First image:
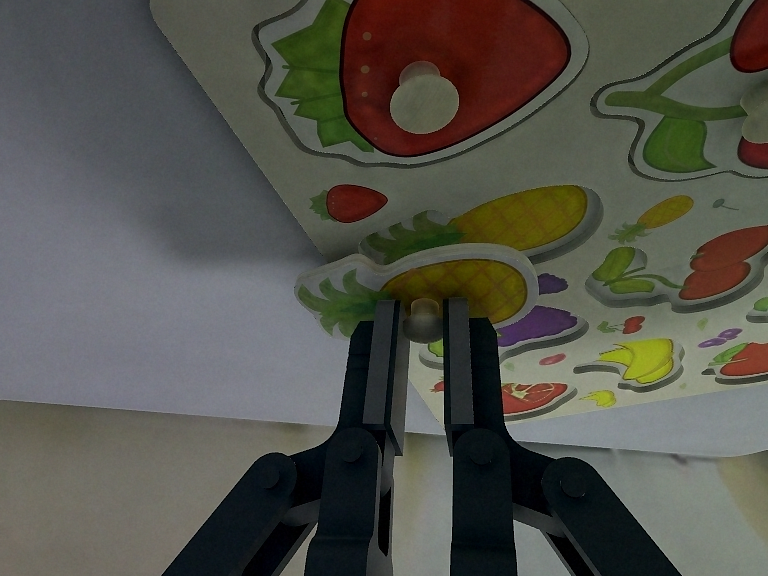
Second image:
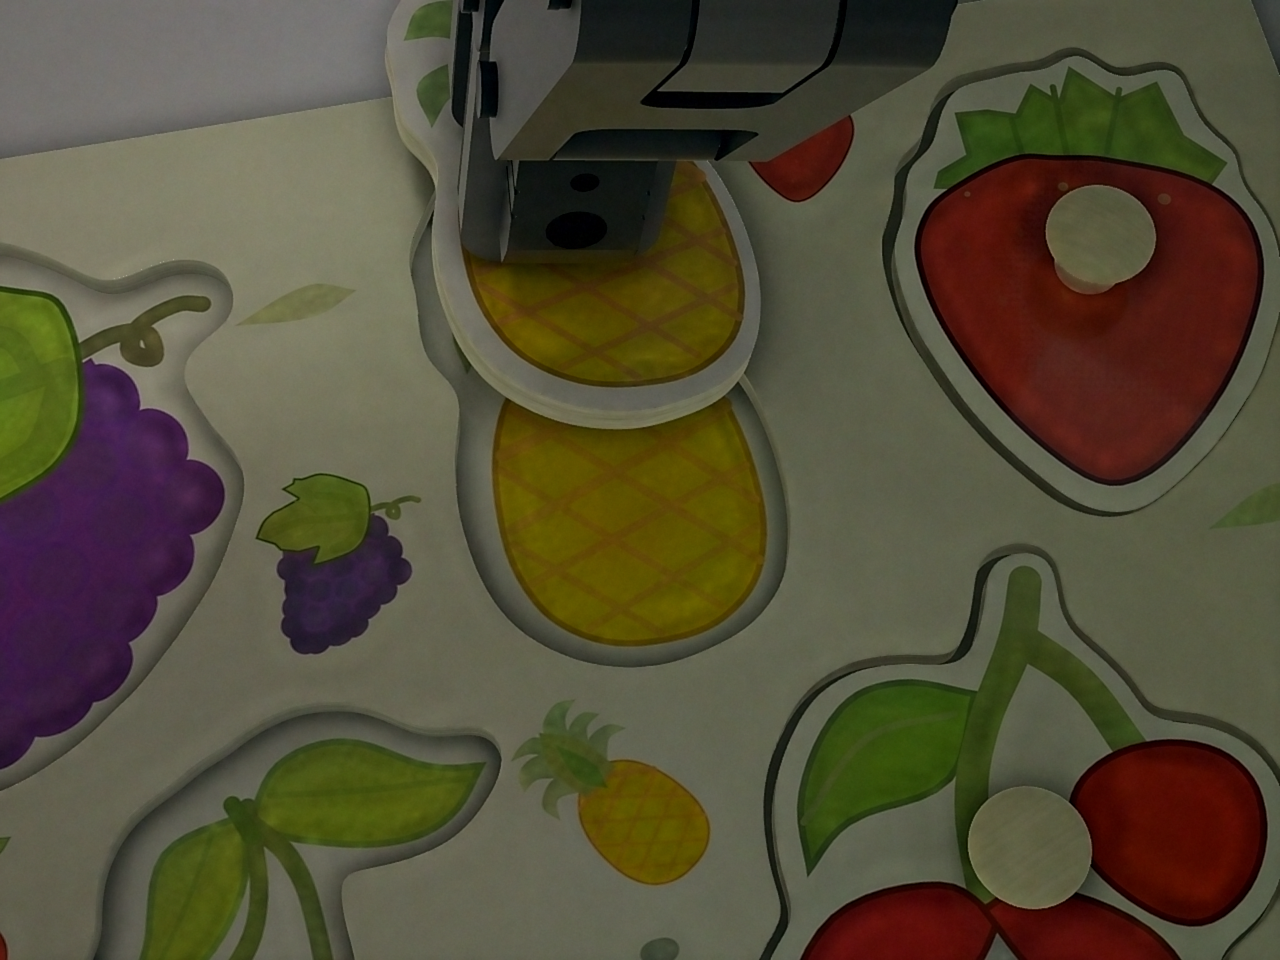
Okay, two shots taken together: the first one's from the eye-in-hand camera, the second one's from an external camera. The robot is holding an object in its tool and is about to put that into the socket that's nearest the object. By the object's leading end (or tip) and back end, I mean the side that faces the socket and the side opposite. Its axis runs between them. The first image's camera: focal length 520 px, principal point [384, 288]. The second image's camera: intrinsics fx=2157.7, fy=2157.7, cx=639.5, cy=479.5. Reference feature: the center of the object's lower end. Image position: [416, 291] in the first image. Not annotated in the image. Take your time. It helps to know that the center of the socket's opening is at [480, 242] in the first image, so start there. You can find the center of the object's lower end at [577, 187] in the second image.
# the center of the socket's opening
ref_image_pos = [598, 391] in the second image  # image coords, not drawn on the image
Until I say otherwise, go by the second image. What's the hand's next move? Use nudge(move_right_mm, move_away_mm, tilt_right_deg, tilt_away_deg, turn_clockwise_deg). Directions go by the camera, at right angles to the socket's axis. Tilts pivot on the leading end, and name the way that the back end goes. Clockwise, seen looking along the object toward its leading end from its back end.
nudge(3.0, -20.4, -7, -8, 0)
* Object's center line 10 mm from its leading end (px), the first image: [414, 319]
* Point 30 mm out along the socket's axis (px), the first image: [499, 333]
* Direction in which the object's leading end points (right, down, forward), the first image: [0.07, -0.79, 0.61]
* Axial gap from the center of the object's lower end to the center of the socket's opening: 12.7 mm
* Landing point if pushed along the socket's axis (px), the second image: [576, 241]
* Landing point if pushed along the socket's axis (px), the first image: [411, 254]
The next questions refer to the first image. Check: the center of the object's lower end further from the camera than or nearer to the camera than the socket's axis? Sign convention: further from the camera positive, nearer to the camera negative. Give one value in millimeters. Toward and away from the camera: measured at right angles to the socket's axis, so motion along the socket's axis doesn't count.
0.2
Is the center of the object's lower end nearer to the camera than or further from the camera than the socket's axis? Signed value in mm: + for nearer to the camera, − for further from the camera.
-0.2
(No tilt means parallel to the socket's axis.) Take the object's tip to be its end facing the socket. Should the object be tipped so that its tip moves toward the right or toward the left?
Its tip should move toward the left.
